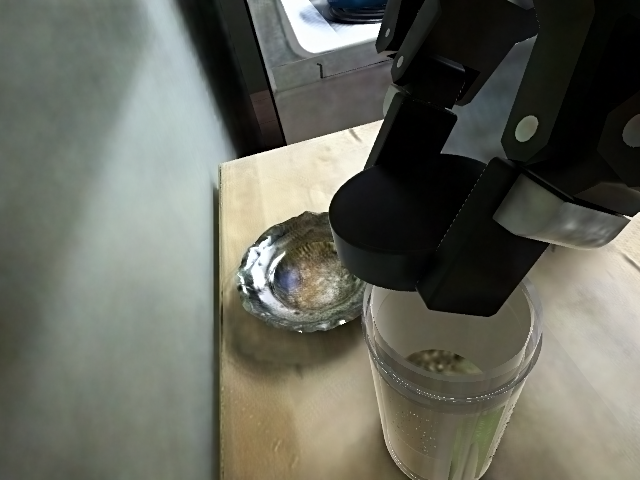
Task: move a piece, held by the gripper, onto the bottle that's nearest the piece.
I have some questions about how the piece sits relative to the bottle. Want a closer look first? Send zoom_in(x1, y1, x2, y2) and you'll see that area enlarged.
zoom_in(280, 60, 640, 420)
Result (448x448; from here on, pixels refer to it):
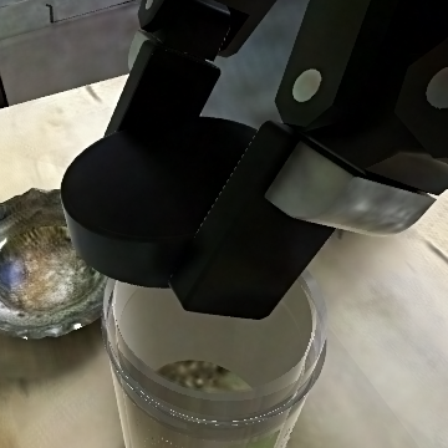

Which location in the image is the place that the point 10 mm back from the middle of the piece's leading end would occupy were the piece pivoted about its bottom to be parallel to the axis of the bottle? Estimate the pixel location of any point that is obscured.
(170, 180)

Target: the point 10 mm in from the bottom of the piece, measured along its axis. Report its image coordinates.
(167, 178)

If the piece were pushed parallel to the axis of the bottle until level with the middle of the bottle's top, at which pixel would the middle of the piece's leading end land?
(171, 227)

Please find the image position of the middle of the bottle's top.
(208, 299)

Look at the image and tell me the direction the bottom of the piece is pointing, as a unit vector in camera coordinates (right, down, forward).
[0.24, 0.76, 0.60]

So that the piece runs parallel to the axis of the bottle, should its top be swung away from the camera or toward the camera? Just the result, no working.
Toward

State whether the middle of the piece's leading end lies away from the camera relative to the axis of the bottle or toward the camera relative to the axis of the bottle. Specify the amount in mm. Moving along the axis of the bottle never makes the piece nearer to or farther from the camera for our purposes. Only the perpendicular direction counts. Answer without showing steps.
21 mm away

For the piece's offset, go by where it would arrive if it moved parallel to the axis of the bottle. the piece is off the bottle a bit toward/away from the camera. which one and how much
away, 21 mm

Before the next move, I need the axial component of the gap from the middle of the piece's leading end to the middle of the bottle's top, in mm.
5

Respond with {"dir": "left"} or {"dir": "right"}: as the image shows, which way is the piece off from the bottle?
{"dir": "left"}

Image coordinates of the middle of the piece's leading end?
(171, 212)

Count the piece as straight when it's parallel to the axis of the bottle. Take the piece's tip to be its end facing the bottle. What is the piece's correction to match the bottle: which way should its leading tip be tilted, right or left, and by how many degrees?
Left, 5 degrees

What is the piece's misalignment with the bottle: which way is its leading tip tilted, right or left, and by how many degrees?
Right, 5 degrees
